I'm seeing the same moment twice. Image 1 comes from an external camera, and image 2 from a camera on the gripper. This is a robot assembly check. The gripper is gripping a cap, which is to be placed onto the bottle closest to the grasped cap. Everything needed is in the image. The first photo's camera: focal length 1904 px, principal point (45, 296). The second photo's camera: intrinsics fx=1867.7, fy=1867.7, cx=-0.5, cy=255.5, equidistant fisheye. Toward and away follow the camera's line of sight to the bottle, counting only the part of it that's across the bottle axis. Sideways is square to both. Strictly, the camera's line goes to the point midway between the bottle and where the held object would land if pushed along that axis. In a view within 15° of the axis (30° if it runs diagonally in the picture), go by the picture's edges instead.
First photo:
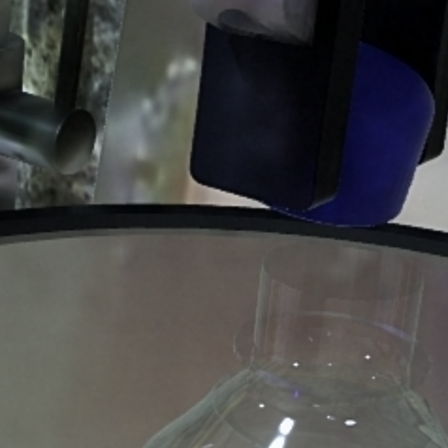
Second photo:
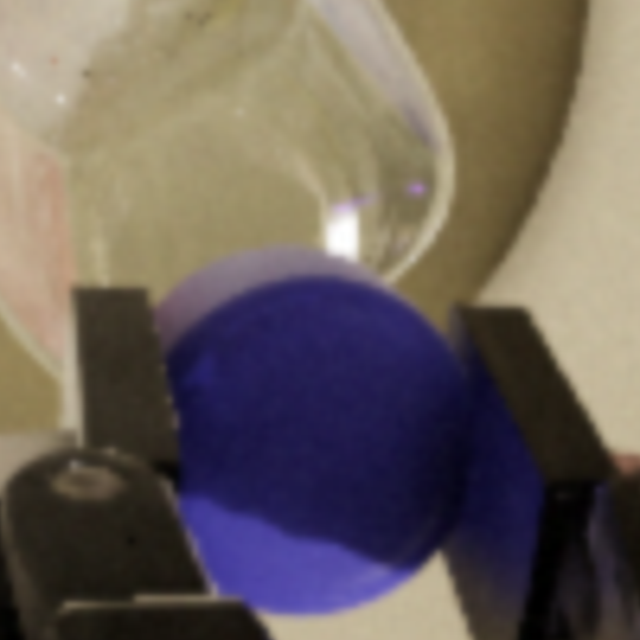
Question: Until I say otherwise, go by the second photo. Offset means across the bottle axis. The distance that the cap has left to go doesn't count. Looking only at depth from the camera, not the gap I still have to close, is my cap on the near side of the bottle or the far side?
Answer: It's on the far side.
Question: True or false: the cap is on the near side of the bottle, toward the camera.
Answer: False
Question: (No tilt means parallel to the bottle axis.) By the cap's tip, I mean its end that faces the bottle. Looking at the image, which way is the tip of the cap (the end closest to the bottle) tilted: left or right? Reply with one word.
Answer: left
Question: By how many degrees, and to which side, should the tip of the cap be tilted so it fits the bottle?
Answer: 4° to the right
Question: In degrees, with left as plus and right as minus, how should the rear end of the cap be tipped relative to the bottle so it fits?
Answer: +4°
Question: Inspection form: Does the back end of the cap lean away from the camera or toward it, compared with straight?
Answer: The back end leans 11° toward the camera.
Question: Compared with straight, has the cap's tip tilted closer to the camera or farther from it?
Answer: Farther from the camera.
